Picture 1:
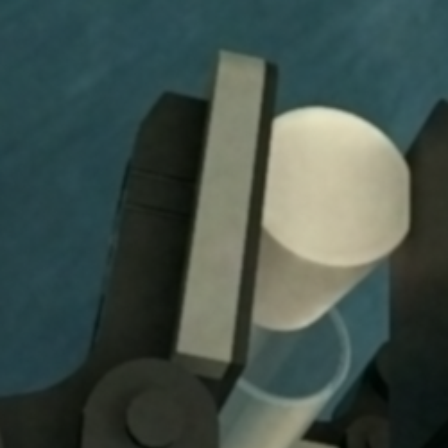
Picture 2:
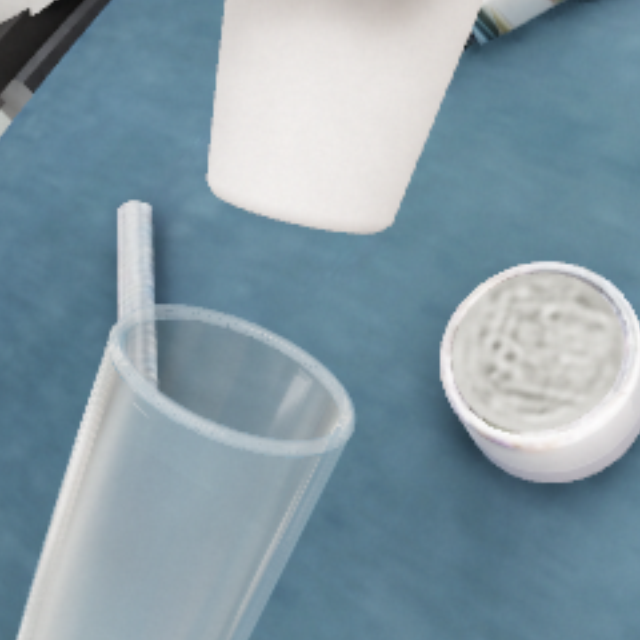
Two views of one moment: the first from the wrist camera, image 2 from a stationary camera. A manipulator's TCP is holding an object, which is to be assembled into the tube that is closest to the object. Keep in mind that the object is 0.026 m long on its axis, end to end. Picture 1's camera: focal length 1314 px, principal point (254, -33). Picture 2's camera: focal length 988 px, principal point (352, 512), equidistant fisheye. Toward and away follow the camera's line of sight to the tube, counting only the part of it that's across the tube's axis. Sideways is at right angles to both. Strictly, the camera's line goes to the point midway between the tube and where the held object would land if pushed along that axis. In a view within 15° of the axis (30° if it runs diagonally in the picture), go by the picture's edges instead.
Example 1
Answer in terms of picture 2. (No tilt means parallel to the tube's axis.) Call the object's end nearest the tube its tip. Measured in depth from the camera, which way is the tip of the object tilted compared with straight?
Toward the camera

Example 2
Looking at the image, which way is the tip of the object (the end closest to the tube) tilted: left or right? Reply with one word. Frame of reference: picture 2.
right

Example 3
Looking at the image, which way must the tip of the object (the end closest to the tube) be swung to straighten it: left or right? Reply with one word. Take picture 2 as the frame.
left

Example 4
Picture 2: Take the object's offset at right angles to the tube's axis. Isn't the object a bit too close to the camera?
No

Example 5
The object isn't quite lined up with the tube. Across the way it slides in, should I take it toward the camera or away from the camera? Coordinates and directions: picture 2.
toward

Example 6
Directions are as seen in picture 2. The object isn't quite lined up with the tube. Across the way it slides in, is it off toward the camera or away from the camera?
away
